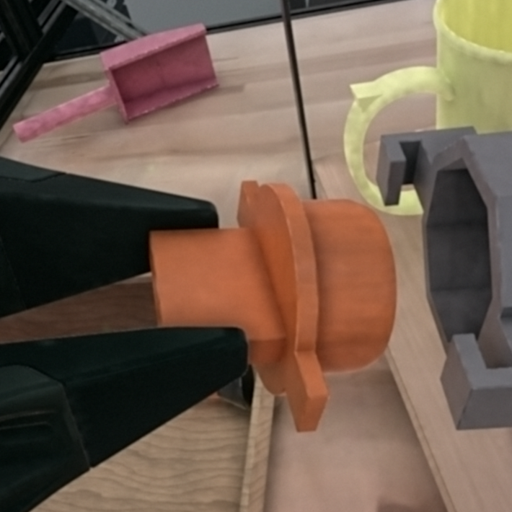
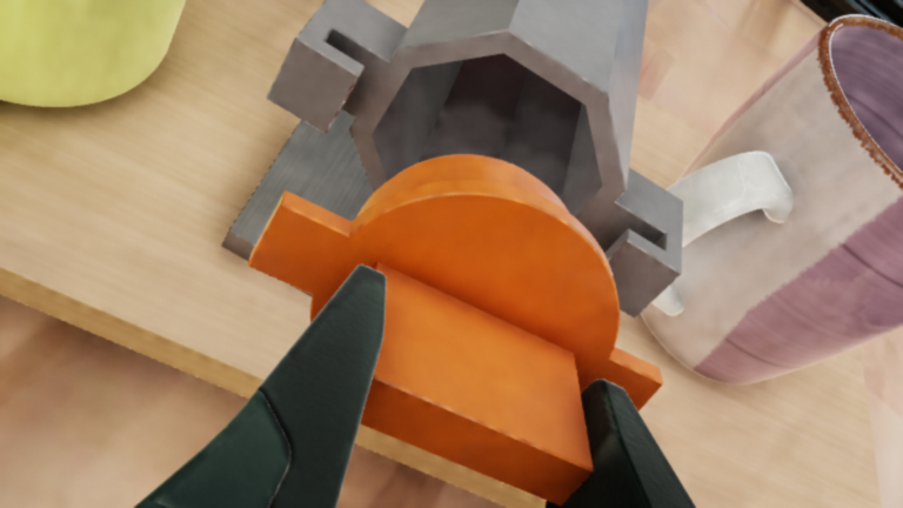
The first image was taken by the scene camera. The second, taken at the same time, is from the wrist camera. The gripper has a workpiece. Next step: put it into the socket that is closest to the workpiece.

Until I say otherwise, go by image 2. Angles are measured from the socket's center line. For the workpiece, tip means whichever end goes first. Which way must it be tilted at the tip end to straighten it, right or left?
right

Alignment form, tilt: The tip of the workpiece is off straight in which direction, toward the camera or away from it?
The tip is off straight by 8° away from the camera.

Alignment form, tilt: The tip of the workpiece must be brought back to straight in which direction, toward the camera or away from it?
The tip must be brought back 8° toward the camera.

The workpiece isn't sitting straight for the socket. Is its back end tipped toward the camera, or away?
Toward

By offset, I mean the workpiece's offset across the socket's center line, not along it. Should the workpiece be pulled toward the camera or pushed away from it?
pulled
